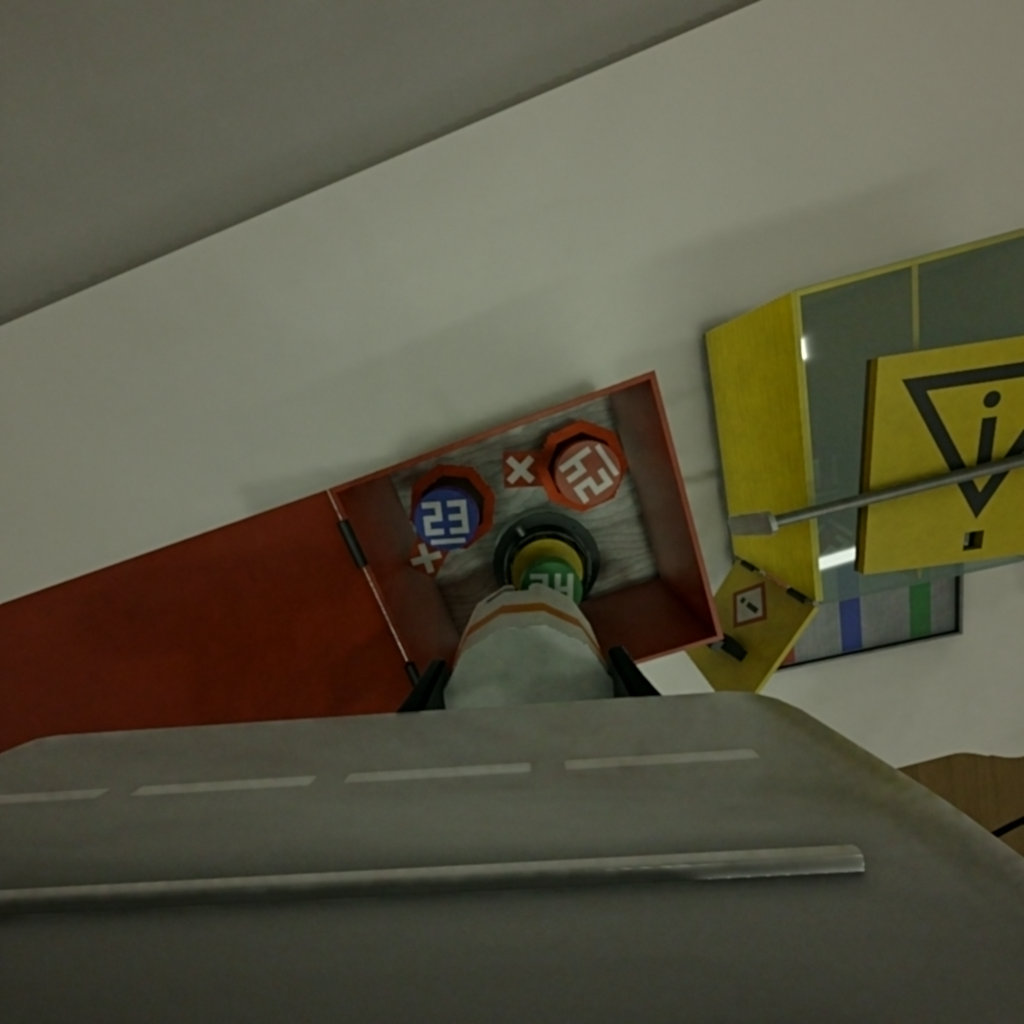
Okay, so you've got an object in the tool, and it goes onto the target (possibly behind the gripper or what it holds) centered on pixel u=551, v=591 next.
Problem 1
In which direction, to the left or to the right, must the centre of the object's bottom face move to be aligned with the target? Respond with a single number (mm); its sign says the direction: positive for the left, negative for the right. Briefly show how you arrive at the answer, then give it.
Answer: Leading end at (527, 644), target at (551, 591)
Gap along the axis ≈ 19.0 mm
Pushed straight on, it lands at (526, 624)
Its miss has a component of 29.1 px to the left
Scale that way ≈ 1.87 px/mm
Offset = 29.1 / 1.87 = 15.6 mm
So: -15.6
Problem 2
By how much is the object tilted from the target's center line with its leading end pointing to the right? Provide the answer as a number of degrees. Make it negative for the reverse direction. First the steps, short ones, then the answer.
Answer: Leading end at (527, 644)
30 mm back along its center line: (528, 679)
If it were straight, that would be at (529, 685)
The difference has a component of 0.4 px to the left
At about 2.41 px/mm, that's 0.4 / 2.41 = 0.2 mm
Its tail end leans asin(0.2 / 30) = 0° that way
So: 0
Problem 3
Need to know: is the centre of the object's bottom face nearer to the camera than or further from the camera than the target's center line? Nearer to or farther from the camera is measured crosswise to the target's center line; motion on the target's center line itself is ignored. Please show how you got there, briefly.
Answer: Leading end at (527, 644), target at (551, 591)
Gap along the axis ≈ 19.0 mm
Pushed straight on, it lands at (526, 624)
Its miss has a component of 30.1 px further from the camera
Scale that way ≈ 1.71 px/mm
Offset = 30.1 / 1.71 = 17.6 mm
So: Further
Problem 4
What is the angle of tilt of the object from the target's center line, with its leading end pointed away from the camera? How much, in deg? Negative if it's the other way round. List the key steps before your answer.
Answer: If it were straight, the object would be seen about 32° from end-on
It's seen about 27° from end-on
Its tail end leans 32 - 27 = 5° nearer to the camera, so its leading end points further from the camera
So: 5
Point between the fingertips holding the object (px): (527, 678)
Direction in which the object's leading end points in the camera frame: [0.03, -0.13, 0.99]
